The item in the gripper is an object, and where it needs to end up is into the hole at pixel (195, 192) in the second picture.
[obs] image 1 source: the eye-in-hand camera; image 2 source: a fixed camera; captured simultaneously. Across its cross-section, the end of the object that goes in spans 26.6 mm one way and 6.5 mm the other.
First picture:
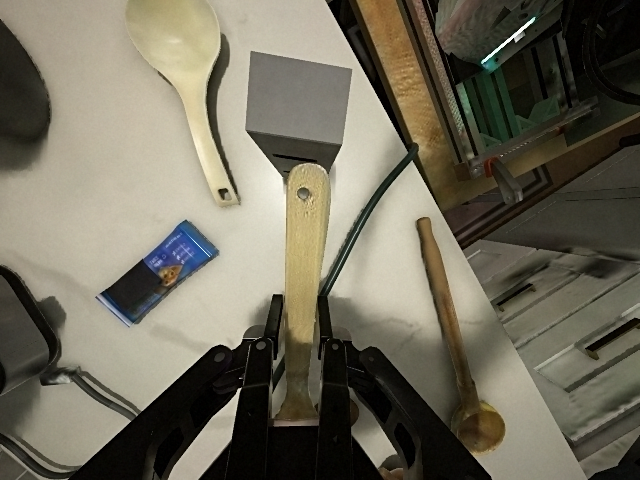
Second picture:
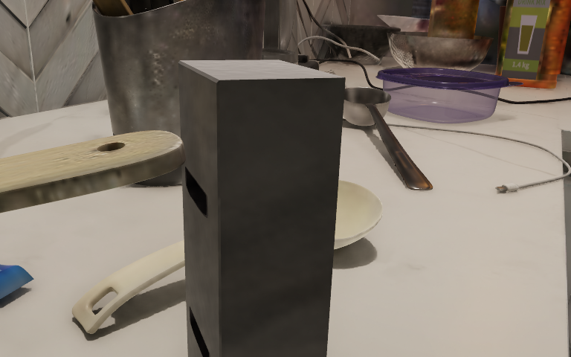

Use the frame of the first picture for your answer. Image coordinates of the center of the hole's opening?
[295, 158]

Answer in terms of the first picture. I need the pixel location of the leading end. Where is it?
[310, 163]

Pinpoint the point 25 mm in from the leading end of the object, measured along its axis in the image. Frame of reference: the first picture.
[308, 204]

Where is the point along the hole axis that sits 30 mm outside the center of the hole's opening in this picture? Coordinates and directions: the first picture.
[290, 202]

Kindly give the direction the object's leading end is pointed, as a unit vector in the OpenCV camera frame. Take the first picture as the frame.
[0.07, -0.96, -0.28]

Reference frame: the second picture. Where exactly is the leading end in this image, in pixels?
[181, 145]

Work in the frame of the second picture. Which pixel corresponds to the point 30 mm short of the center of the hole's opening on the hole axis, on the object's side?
[93, 202]

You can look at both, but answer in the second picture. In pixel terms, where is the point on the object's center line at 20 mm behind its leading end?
[107, 162]

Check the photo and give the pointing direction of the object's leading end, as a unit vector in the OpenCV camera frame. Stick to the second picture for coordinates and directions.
[0.89, -0.25, 0.37]

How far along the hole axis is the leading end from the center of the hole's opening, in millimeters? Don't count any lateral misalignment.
6 mm

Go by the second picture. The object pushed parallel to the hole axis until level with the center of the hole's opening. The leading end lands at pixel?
[203, 144]

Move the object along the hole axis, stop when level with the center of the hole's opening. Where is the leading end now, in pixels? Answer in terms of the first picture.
[311, 152]

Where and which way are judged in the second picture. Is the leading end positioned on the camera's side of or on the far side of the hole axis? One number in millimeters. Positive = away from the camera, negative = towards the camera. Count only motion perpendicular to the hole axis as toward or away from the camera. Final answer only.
-16

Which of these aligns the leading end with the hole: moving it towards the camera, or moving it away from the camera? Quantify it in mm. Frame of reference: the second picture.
16 mm away

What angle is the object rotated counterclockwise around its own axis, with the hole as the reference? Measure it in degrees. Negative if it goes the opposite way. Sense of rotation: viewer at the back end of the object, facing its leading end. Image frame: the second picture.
-2

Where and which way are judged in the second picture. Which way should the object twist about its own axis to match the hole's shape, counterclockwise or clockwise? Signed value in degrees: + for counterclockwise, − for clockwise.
2

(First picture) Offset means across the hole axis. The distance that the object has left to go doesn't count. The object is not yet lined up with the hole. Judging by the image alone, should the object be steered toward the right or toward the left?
Toward the left

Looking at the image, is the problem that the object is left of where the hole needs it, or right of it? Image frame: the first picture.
It's right of it.

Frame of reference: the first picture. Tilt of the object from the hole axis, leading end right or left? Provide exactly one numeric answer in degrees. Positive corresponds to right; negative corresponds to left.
-4

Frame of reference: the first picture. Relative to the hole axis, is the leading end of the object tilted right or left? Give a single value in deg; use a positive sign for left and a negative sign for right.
4
